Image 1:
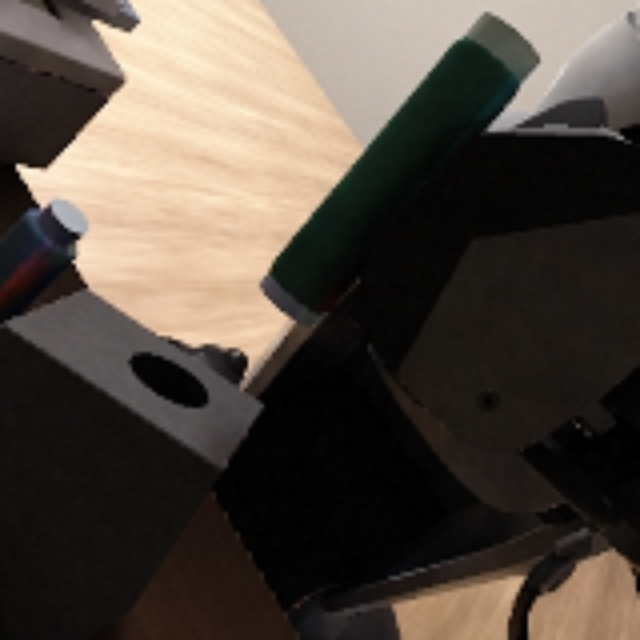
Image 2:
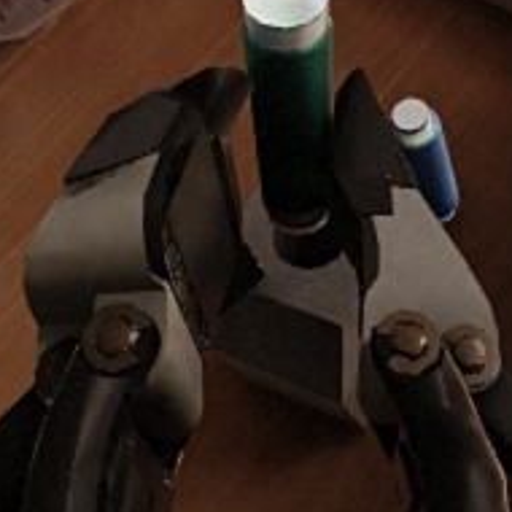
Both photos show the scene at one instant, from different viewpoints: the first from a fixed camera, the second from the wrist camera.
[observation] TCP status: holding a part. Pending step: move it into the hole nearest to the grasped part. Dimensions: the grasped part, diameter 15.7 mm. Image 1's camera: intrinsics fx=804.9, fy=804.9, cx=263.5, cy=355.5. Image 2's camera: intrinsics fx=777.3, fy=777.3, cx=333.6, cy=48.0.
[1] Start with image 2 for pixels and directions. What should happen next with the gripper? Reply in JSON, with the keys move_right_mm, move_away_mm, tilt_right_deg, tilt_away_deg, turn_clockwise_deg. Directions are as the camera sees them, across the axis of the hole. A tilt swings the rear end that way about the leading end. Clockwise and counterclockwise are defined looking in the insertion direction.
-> {"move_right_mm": 2.4, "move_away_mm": 12.5, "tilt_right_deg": 0, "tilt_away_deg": 8, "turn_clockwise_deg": 0}
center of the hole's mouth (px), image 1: (170, 379)
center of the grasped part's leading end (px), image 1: (285, 305)
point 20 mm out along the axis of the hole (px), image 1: (215, 304)
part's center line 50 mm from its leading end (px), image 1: (448, 111)
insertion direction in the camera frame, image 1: [-0.51, 0.80, 0.32]
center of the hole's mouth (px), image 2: (309, 237)
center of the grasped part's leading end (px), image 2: (298, 209)
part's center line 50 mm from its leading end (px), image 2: (289, 65)
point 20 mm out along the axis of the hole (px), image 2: (307, 187)
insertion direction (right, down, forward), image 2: [0.00, 0.78, 0.63]
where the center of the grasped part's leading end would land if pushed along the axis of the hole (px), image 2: (301, 279)
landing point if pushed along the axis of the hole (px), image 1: (221, 405)
